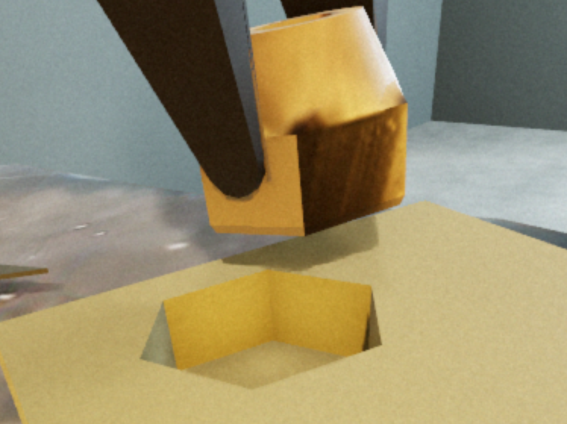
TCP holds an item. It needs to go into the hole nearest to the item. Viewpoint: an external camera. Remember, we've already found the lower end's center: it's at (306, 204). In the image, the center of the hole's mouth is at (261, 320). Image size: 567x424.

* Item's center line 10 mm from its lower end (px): (299, 112)
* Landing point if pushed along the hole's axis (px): (308, 271)
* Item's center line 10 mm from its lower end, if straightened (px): (303, 112)

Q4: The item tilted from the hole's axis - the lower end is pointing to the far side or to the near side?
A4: Near side

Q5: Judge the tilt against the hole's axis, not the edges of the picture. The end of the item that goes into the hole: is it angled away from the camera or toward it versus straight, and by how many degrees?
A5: Toward the camera, 2°

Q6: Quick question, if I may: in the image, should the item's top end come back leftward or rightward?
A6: It should come back 3° rightward.

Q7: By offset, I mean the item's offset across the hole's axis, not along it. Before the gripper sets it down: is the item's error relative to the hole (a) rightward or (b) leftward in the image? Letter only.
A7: a

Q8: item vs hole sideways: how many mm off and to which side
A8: 7 mm, right

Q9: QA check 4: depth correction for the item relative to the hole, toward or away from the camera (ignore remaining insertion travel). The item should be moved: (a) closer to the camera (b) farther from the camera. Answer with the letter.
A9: a
